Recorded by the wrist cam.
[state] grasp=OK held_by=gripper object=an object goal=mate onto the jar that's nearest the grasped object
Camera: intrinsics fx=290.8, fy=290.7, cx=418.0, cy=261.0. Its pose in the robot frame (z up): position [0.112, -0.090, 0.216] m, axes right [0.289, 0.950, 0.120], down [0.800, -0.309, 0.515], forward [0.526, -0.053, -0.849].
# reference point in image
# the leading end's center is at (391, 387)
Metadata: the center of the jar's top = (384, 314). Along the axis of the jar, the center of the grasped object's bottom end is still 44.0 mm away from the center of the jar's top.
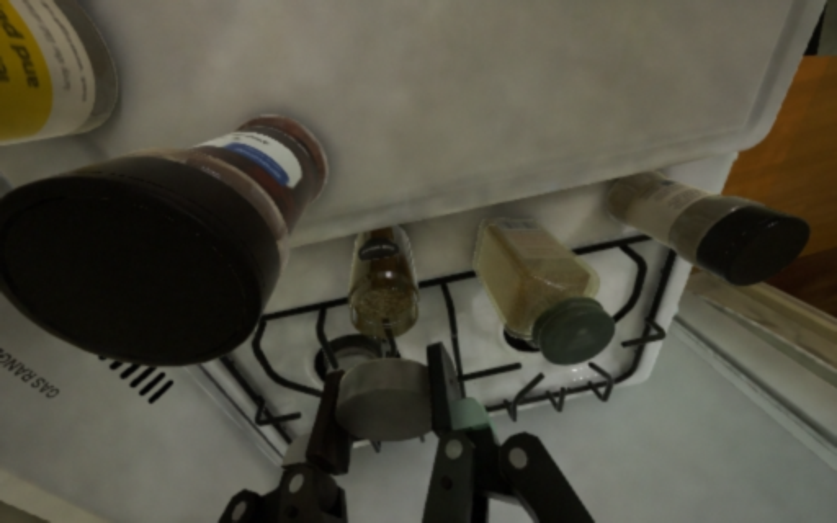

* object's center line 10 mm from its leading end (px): (390, 410)
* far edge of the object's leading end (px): (392, 413)
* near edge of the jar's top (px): (383, 286)
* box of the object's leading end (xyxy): [339, 357, 441, 412]
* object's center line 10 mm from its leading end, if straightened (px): (392, 408)
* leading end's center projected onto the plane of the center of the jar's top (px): (388, 320)
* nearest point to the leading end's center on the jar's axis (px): (386, 381)
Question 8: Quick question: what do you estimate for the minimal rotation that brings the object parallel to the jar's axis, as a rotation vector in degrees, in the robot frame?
[-6, -3, 0]
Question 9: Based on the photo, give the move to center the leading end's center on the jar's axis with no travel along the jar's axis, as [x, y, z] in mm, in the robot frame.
[-4.7, -0.3, 0.0]
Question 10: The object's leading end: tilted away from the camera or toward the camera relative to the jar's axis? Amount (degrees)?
toward, 5°
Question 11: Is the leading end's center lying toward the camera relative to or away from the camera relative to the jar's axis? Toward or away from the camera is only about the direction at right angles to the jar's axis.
away
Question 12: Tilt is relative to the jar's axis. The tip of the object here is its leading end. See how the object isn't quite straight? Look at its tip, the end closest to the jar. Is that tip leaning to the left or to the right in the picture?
Right
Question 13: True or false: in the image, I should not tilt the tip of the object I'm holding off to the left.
False
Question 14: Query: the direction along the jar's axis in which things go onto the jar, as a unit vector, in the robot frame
[0.00, 0.00, -1.00]
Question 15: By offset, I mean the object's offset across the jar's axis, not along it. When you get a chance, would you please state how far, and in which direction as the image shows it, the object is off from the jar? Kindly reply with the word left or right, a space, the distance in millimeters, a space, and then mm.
right 1.8 mm
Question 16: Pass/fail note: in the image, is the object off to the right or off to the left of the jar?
Off to the right
